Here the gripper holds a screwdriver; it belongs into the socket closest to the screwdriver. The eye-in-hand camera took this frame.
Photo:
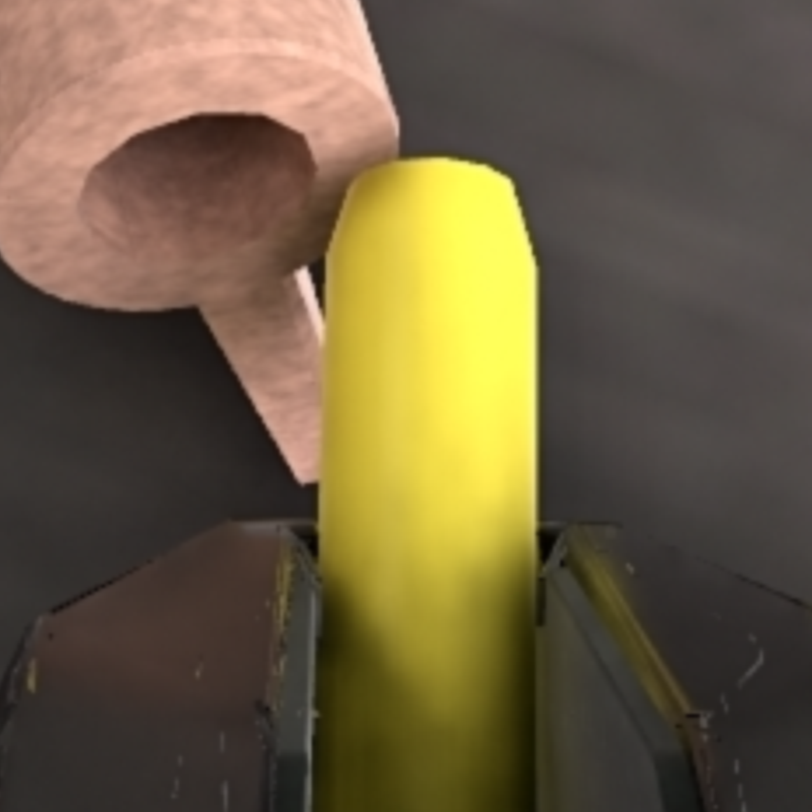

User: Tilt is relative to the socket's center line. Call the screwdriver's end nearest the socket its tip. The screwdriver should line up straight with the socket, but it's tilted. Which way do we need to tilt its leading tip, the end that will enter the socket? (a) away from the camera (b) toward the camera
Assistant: a
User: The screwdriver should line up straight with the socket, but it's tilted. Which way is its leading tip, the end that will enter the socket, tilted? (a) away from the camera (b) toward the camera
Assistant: b
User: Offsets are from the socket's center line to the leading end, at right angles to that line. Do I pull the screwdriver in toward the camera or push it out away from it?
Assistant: Pull it in toward the camera, 2.8 mm.
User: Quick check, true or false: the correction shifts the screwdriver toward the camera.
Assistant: True
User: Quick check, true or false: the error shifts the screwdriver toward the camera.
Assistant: False
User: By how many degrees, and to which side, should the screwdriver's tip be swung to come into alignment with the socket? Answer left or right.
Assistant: 17 degrees, left
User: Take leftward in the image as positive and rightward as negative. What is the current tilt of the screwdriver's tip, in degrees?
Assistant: -17°
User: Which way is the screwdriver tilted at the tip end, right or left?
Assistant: Right
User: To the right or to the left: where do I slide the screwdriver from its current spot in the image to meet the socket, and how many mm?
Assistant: To the left, 8.9 mm
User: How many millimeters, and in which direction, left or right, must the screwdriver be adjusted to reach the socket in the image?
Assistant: 8.9 mm, left
